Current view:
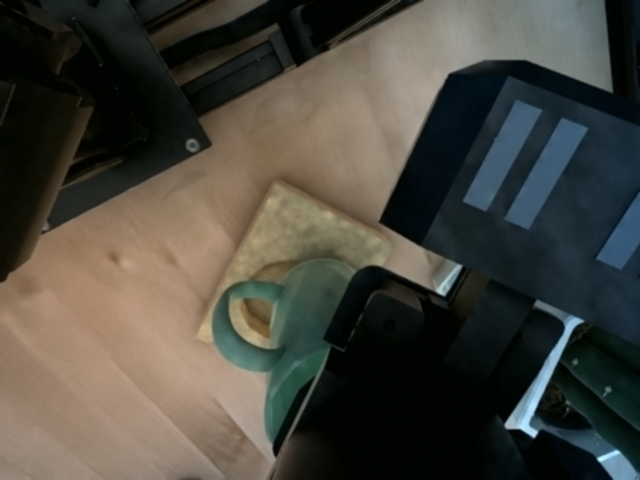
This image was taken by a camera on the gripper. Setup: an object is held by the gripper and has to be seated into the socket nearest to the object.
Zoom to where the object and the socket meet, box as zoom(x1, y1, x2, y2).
zoom(160, 90, 460, 390)
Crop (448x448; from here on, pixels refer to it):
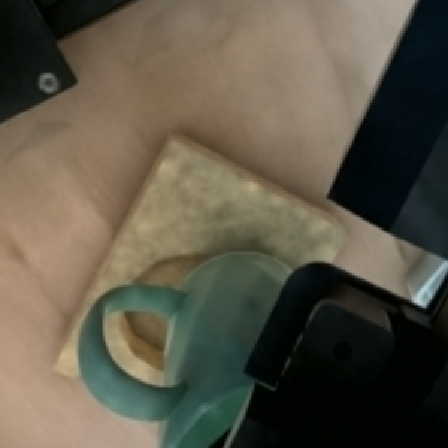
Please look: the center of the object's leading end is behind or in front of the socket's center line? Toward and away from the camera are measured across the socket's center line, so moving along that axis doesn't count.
In front
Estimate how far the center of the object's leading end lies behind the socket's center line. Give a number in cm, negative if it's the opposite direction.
-0.3
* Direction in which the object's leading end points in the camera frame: [-0.16, -0.36, 0.92]
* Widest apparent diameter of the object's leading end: 135 px
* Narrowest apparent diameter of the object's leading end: 115 px
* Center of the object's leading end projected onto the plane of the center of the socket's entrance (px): (235, 303)
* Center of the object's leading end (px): (238, 312)
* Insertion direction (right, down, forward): [-0.15, -0.35, 0.92]
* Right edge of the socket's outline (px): (258, 302)
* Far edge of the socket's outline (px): (202, 373)
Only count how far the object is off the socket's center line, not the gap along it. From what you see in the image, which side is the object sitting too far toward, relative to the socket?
The right
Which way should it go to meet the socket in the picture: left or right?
Left
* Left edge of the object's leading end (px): (171, 327)
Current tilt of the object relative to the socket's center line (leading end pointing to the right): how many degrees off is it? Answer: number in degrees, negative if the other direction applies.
-1
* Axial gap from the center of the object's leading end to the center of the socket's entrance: 1.0 cm
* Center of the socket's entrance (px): (190, 316)
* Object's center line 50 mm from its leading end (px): (258, 376)
